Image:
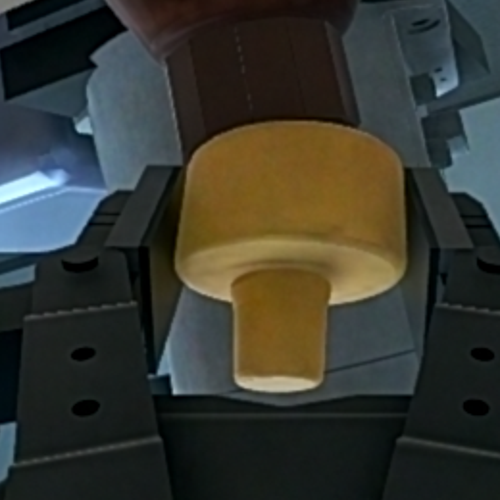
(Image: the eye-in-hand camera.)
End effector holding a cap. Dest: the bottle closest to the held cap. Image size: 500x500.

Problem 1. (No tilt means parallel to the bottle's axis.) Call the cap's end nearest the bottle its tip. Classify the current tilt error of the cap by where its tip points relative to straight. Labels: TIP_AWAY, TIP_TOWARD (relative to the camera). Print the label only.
TIP_AWAY
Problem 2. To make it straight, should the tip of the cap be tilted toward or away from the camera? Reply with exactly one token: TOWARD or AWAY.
TOWARD
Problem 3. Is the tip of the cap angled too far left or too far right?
Too far right
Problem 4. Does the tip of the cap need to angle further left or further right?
Further left
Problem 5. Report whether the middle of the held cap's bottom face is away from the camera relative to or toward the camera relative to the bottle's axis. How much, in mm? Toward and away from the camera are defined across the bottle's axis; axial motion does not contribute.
Toward, 2.3 mm
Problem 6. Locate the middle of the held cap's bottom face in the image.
[295, 168]
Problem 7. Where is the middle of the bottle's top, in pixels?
[271, 143]
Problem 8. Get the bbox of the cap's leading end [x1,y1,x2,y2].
[188, 117, 401, 208]
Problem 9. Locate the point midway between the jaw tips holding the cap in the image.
[292, 224]
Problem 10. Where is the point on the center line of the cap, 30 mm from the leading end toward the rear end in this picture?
[294, 326]
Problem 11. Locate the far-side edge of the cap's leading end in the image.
[298, 208]
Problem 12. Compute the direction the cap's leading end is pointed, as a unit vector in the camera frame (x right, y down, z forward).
[-0.01, -0.89, 0.45]
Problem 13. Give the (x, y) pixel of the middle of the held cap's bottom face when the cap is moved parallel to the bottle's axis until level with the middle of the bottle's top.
[289, 136]
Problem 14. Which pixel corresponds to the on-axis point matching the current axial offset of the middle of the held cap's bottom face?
[277, 174]
